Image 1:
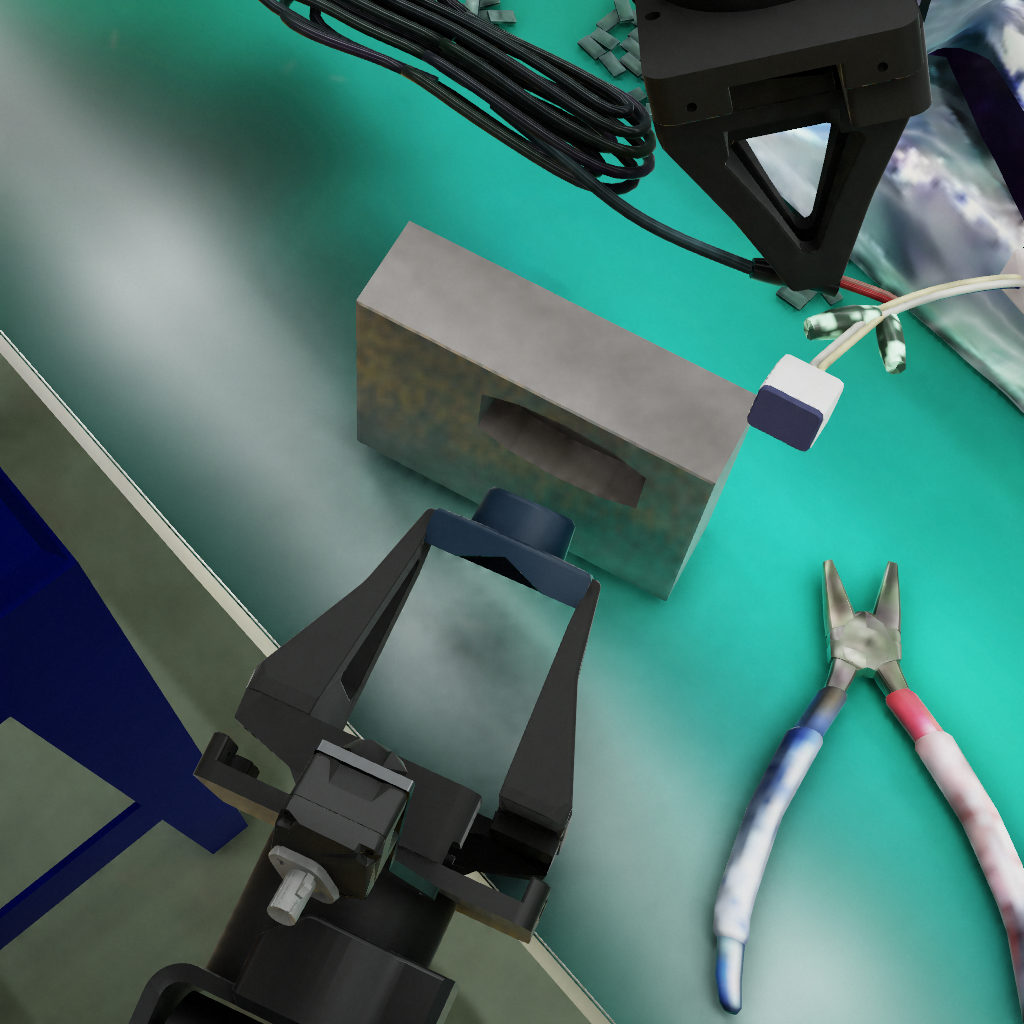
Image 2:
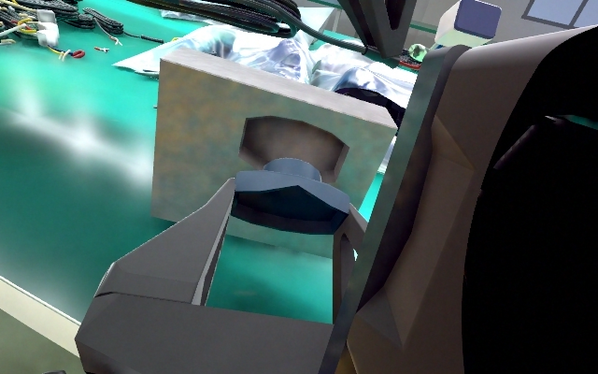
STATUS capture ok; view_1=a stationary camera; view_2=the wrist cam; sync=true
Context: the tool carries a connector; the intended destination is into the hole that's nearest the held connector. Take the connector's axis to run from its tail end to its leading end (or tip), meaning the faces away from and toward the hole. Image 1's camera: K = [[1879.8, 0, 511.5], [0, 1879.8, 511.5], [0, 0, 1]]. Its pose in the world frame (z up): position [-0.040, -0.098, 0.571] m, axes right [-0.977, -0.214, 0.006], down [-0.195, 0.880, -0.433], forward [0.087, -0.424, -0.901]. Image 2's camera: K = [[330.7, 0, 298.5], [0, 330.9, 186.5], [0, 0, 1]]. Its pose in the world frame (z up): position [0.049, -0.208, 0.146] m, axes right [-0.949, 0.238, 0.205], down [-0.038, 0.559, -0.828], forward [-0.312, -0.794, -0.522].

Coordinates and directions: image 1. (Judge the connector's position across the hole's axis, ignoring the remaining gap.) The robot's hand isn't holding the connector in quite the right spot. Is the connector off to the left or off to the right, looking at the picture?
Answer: It's off to the right.

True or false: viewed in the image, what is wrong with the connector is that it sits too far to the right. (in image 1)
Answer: True

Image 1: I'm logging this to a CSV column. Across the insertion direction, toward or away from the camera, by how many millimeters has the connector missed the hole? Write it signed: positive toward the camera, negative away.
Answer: -2

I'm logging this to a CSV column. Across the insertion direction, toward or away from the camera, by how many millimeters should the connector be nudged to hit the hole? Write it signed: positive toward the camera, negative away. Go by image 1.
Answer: 2

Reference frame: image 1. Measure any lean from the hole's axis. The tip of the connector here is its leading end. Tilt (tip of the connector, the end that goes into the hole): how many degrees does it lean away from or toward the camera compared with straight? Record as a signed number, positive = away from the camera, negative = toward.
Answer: -21.2°

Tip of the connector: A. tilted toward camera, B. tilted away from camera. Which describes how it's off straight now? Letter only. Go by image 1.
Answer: A

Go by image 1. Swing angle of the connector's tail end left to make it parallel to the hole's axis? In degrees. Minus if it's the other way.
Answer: 6.7

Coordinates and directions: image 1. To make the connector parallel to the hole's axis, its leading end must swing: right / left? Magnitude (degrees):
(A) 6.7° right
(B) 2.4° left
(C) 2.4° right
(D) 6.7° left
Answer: A
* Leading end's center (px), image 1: [534, 503]
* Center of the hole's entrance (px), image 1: [559, 451]
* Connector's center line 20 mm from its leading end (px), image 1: [507, 565]
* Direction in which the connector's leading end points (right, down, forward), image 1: [0.40, -0.91, 0.02]
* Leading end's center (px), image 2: [292, 172]
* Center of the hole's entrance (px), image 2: [293, 151]
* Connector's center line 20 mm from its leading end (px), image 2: [288, 208]
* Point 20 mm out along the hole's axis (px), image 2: [291, 170]
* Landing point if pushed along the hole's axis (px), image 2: [293, 156]
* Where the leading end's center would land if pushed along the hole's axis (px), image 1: [561, 456]

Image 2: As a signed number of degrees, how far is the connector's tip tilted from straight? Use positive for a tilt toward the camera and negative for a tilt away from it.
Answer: +22.2°
